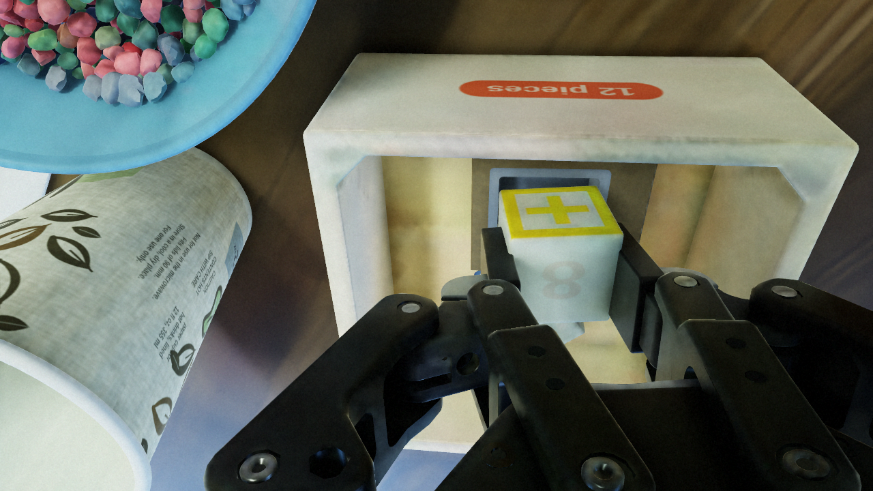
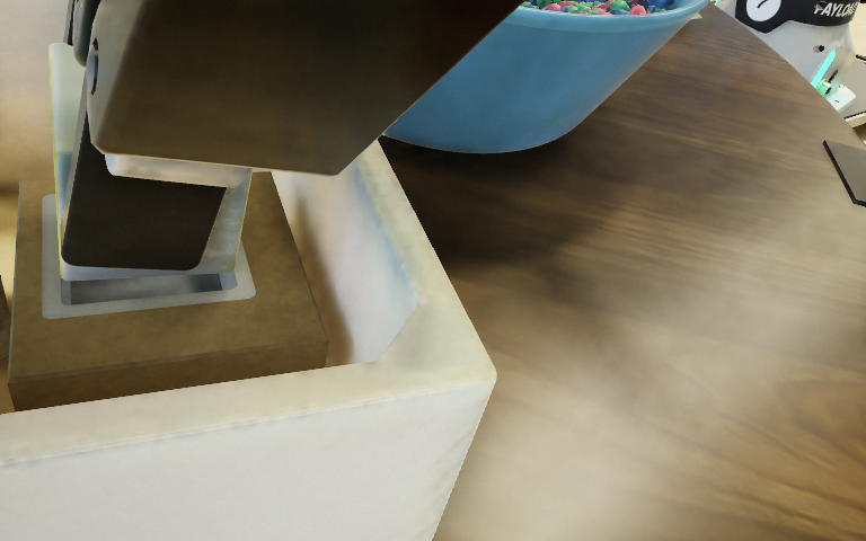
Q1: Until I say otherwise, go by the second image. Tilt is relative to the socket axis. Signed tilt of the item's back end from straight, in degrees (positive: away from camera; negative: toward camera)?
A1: -7°

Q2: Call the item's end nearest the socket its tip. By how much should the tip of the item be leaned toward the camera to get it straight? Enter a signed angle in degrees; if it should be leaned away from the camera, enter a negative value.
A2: 7°

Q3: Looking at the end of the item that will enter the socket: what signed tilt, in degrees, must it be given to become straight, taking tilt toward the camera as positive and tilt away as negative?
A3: 7°

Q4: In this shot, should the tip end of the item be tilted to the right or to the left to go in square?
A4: It should be tilted to the right.
